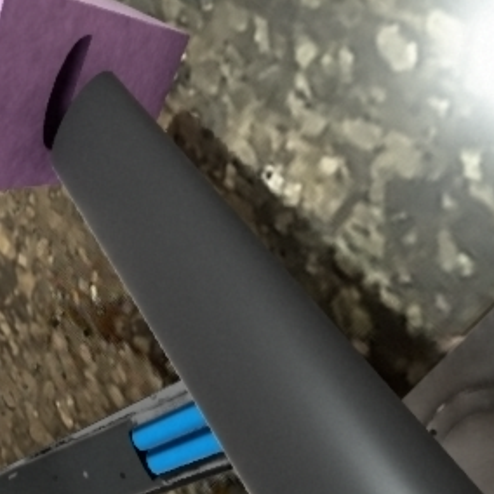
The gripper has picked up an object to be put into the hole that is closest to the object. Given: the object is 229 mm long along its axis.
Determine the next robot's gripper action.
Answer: Tilt the object's rear end 15° up in the image and 13° away from the camera, pivoting on its leading end. Shift the object 5 mm up in the image and 3 mm towards the camera. Then push it straight in.
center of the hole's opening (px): (61, 95)
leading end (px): (73, 122)
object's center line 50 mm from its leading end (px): (149, 231)
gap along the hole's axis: 6 mm
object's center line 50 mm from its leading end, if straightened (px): (200, 202)
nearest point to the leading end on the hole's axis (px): (76, 103)
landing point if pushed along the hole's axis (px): (59, 113)
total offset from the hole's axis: 6 mm
